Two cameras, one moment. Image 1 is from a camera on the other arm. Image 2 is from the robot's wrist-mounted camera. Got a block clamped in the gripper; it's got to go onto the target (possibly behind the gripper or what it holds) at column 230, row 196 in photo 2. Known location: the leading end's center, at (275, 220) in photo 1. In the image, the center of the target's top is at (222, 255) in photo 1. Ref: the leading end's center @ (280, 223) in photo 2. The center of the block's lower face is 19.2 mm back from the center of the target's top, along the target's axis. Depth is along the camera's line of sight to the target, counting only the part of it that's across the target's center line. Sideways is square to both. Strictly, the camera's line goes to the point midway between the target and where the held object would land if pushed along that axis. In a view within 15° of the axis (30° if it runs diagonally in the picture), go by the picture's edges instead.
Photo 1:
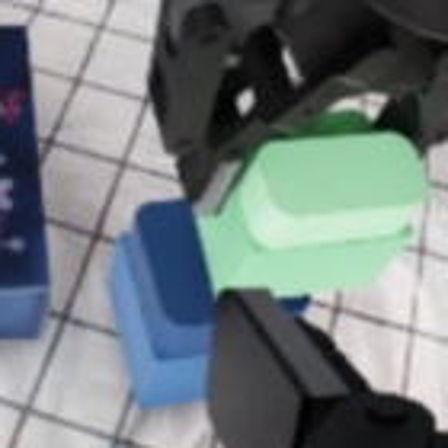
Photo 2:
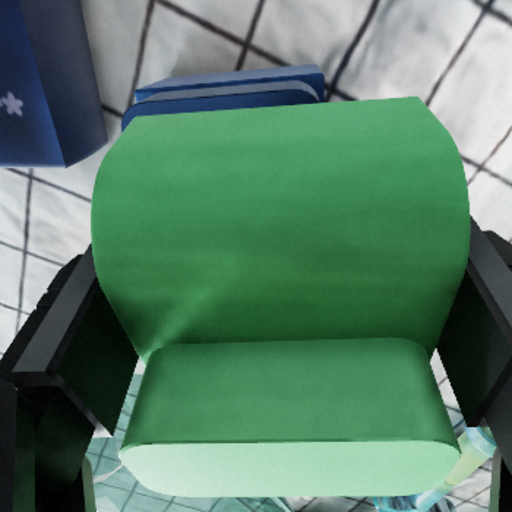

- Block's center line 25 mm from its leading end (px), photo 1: (298, 184)
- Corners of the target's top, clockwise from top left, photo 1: (129, 202), (269, 187), (318, 309), (166, 331)
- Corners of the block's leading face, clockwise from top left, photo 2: (132, 116), (420, 95), (382, 296), (193, 304)
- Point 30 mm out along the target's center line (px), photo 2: (213, 242)
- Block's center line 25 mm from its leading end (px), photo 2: (281, 289)
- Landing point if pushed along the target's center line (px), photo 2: (282, 196)
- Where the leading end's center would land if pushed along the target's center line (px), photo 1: (262, 251)
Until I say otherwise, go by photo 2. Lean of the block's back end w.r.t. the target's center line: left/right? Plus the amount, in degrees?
4 degrees right
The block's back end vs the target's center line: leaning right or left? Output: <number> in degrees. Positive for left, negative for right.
-4
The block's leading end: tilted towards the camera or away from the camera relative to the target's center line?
Towards
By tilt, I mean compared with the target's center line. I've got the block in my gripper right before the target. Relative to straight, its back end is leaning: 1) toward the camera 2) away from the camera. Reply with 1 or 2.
2
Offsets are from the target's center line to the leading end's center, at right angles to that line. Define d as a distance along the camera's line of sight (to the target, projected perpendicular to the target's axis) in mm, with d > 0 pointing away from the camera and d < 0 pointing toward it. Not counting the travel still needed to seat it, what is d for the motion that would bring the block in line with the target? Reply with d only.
4.2
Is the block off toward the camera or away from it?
toward
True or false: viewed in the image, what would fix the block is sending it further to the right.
False
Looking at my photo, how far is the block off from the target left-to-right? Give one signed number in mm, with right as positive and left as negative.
+16.0 mm
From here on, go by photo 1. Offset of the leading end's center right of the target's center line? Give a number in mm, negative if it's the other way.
14.1
